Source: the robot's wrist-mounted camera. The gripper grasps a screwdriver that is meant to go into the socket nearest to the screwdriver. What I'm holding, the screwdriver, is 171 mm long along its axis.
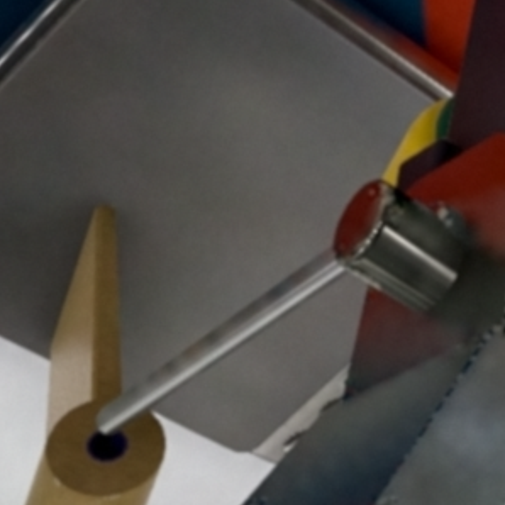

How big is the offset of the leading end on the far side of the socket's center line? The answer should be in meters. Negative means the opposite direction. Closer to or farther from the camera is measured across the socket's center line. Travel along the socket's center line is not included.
-0.0011
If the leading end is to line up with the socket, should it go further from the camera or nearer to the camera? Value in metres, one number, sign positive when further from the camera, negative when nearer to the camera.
0.0011
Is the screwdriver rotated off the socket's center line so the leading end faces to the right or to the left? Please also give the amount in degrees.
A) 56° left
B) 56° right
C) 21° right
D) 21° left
D
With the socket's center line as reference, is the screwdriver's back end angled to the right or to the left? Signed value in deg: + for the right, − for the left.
21
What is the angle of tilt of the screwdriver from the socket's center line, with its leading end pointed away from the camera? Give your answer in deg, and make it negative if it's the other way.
16
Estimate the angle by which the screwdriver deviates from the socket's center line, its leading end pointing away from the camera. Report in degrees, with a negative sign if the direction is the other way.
16
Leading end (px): (107, 422)
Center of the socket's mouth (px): (107, 445)
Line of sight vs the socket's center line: 40°
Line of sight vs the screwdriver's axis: 32°
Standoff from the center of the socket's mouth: 0.0061 m
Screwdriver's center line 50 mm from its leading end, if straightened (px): (195, 173)
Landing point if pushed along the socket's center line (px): (97, 449)
